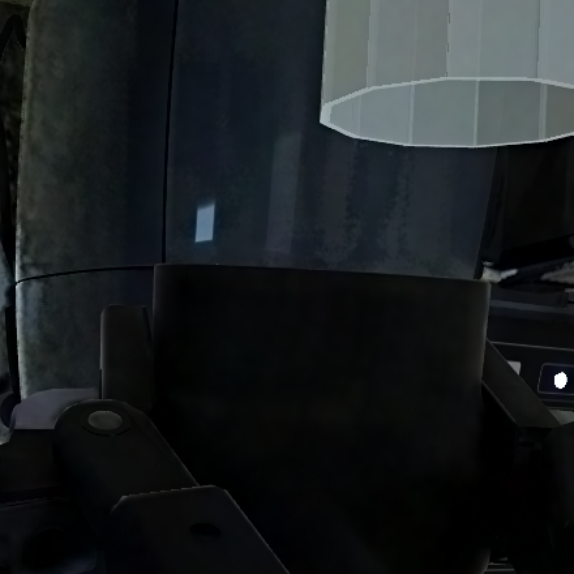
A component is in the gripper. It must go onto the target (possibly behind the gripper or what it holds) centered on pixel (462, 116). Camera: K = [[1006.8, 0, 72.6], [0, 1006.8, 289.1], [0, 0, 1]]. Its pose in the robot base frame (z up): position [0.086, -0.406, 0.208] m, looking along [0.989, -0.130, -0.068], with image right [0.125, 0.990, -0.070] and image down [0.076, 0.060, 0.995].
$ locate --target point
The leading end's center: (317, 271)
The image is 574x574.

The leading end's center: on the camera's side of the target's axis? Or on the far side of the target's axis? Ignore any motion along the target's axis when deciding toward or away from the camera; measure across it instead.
Camera's side

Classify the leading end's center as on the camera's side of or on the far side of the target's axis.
Camera's side

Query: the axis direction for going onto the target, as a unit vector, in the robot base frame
[0.00, 0.00, -1.00]

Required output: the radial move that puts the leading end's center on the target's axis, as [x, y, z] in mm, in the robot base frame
[3.6, 20.0, 0.0]

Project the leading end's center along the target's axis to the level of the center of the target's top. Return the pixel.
(326, 105)

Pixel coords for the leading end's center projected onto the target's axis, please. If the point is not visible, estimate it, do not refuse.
(455, 282)

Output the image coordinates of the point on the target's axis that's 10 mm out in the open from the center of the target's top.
(459, 184)

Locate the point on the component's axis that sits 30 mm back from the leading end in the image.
(305, 479)

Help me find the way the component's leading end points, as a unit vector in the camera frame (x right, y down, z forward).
[0.05, -1.00, -0.01]

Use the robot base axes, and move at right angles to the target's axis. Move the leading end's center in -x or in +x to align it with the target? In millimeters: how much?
+x, 4 mm

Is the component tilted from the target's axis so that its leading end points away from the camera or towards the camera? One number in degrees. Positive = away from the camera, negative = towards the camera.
-5

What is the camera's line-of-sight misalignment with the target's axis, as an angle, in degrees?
76 degrees
